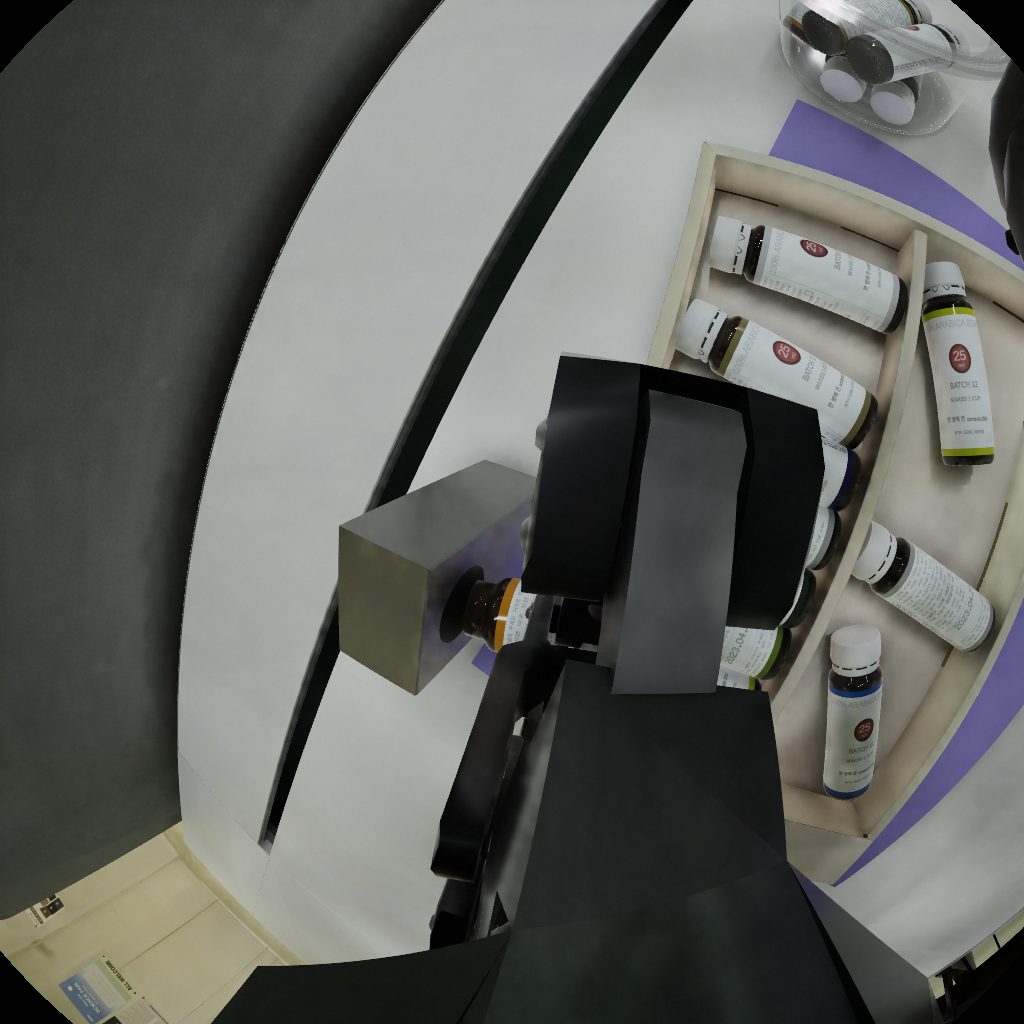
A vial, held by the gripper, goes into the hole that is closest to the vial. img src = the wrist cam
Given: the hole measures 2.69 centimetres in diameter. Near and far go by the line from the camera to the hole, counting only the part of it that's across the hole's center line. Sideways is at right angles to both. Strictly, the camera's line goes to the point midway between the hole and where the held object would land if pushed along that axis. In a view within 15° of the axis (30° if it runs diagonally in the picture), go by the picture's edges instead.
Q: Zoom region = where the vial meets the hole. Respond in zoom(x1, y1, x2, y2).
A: zoom(410, 510, 570, 670)
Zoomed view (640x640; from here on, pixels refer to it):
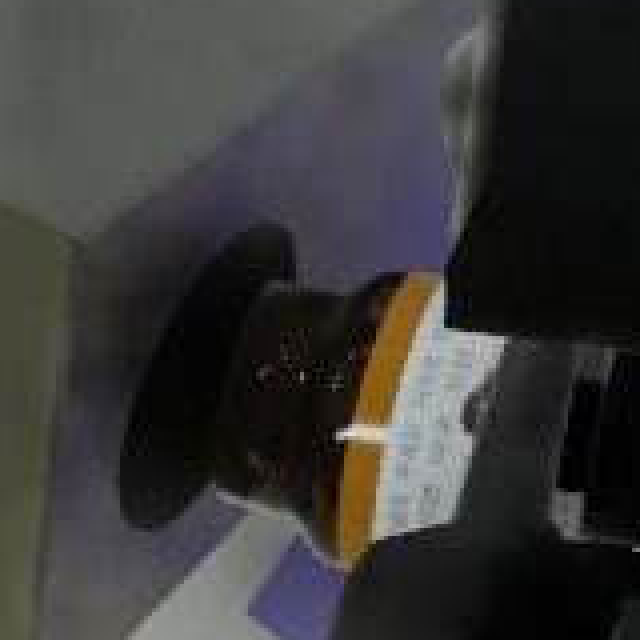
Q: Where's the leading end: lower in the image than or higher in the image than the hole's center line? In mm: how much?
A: higher, 0.5 mm
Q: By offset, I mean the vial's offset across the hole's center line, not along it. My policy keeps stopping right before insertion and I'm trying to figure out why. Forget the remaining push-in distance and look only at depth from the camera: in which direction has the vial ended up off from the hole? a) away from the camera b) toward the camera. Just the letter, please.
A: a
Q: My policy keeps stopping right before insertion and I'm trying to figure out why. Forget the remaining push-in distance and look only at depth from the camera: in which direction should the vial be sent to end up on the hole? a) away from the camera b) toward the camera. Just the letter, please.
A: b
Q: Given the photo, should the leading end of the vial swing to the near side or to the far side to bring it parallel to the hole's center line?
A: far side
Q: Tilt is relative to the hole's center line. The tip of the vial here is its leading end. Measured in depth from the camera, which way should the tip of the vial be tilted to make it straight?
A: Away from the camera
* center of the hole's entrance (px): [211, 378]
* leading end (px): [253, 391]
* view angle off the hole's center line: 70.4 degrees
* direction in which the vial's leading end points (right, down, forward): [-0.96, -0.17, 0.22]
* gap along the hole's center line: 2.8 mm
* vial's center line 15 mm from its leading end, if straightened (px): [421, 467]
